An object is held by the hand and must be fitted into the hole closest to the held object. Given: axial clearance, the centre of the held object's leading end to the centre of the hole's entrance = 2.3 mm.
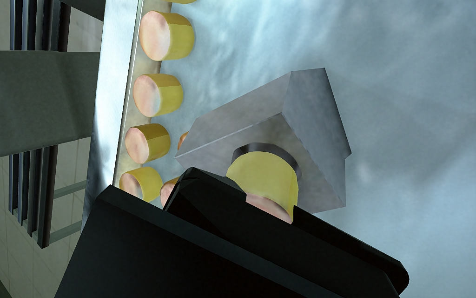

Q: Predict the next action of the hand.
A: It's lined up and straight, so slide it straight in.
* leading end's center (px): [264, 172]
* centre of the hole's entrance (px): [265, 168]
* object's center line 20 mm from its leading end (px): [257, 199]
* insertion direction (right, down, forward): [0.23, -0.65, 0.72]
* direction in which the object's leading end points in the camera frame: [0.24, -0.65, 0.73]
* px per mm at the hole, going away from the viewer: 1.2
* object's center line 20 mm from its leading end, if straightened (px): [257, 200]
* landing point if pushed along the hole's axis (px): [265, 169]
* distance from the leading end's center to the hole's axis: 0.4 mm
